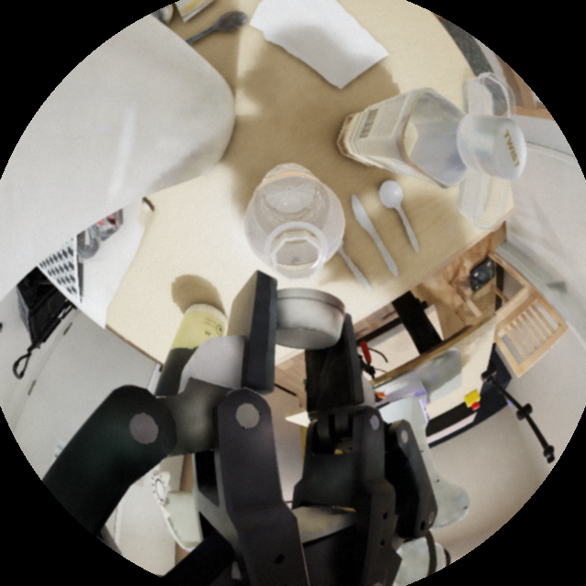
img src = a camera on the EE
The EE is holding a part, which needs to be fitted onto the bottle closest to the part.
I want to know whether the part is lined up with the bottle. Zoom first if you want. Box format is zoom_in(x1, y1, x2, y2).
zoom_in(220, 180, 380, 340)
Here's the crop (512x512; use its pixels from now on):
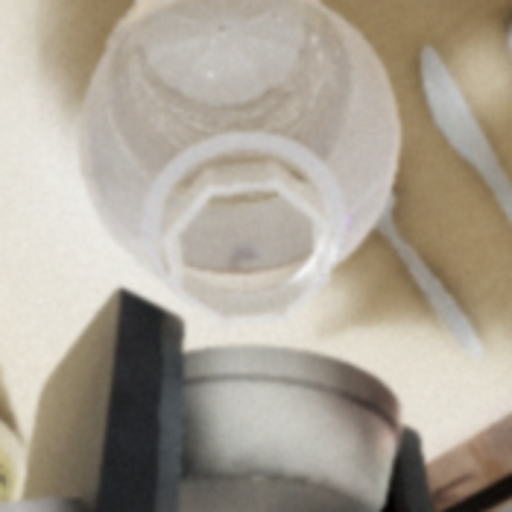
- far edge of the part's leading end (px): (280, 465)
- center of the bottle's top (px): (249, 257)
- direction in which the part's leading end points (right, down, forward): [0.11, -0.86, 0.49]
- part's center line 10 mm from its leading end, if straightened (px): (272, 480)
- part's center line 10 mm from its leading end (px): (256, 499)
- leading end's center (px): (265, 413)
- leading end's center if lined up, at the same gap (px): (264, 387)
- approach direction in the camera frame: [-0.04, -0.61, 0.79]
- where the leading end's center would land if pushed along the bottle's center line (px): (250, 280)
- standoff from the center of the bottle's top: 2.86 cm

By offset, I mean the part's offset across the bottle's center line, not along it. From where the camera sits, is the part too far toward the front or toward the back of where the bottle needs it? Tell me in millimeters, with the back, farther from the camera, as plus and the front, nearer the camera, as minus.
+3.7 mm

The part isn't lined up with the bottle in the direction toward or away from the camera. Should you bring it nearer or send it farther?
Nearer

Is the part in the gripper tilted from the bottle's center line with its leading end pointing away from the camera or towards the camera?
towards

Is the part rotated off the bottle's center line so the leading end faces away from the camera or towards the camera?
towards
